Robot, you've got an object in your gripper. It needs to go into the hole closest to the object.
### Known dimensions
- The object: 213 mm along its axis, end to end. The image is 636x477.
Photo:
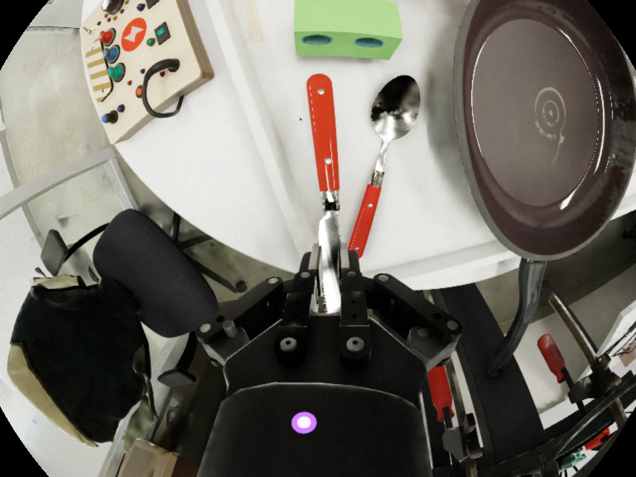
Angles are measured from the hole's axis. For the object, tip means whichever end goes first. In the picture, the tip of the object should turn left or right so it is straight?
right
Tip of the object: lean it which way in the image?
Right
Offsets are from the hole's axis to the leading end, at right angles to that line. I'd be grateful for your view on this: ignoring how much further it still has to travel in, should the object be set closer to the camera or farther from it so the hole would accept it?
closer
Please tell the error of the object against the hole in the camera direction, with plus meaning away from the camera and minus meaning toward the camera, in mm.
+12 mm
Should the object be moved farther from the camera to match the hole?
No
